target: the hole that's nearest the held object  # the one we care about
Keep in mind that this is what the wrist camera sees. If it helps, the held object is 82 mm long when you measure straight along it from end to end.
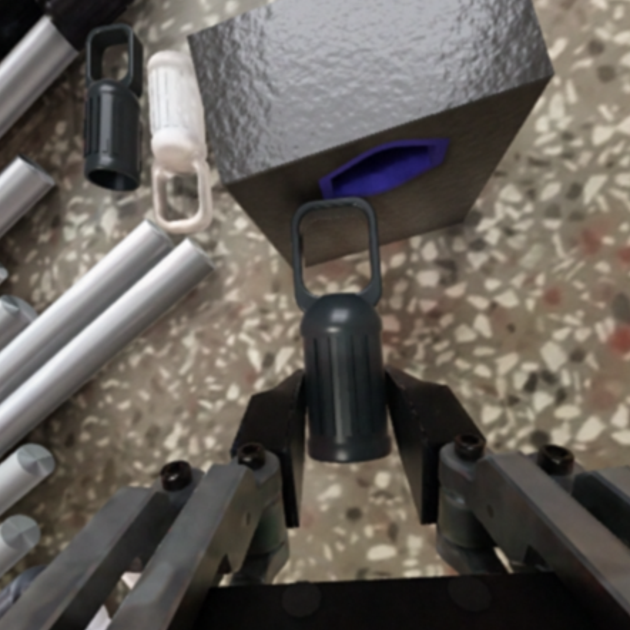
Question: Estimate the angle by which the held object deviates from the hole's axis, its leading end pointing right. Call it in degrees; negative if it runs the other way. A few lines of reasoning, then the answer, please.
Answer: Leading end at x=332, y=204
50 mm back along its center line: x=342, y=354
If it were straight, that would be at x=369, y=349
The difference has a component of 27.0 px left
At about 3.08 px/mm, that's 27.0 / 3.08 = 8.8 mm
Its rear end leans asin(8.8 / 50) = 10° that way, so its leading end points right
Final answer: +10
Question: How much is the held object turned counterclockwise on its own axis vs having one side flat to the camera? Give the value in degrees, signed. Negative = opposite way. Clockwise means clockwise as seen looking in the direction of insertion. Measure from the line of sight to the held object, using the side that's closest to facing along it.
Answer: +2
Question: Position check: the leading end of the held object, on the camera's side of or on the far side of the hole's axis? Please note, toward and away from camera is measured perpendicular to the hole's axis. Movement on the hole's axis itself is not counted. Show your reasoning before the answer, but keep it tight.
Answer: Leading end at x=332, y=204, hole at x=382, y=171
Gap along the axis ≈ 2.5 mm
Pushed straight in, it lands at x=330, y=197
Its miss has a component of 7.3 px away from the camera
Scale that way ≈ 1.4 px/mm
Offset = 7.3 / 1.4 = 5.2 mm
Final answer: Far side
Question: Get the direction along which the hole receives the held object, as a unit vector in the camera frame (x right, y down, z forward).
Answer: [-0.24, -0.97, 0.08]
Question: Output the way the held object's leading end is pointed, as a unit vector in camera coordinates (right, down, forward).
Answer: [-0.07, -1.00, 0.04]
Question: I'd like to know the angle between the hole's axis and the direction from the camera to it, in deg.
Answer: 65 degrees
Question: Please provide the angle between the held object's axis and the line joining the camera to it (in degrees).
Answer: 68 degrees
